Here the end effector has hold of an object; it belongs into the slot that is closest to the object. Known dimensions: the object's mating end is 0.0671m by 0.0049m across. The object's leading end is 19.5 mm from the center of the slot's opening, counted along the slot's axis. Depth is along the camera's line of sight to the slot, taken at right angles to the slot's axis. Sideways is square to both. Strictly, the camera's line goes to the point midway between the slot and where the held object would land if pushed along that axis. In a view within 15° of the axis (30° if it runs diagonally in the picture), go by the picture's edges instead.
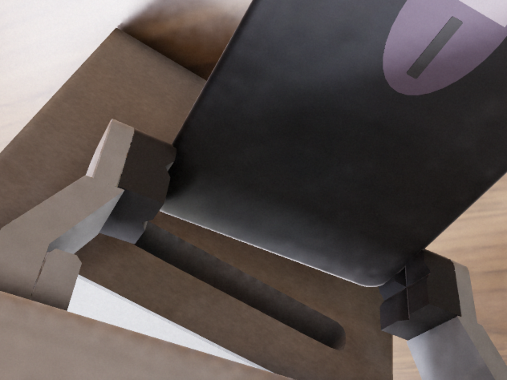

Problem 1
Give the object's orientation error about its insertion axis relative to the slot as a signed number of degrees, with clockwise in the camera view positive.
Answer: -11°
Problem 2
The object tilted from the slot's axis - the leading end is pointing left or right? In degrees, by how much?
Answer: right, 1 degree
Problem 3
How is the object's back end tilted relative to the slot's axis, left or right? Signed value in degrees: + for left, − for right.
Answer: 1
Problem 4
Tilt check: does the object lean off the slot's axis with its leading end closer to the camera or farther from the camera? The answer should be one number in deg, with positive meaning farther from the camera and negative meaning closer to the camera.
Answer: -1
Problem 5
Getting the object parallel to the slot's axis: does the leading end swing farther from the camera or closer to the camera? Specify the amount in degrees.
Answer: farther, 1 degree
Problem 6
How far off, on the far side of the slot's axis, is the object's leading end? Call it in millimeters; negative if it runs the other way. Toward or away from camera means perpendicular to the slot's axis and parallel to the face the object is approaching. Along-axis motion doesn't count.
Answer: -3
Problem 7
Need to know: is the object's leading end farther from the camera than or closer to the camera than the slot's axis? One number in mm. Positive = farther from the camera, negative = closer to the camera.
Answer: -3
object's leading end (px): (267, 247)
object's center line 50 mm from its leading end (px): (391, 96)
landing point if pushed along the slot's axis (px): (231, 289)
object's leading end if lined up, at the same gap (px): (271, 241)
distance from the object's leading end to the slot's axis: 3 mm
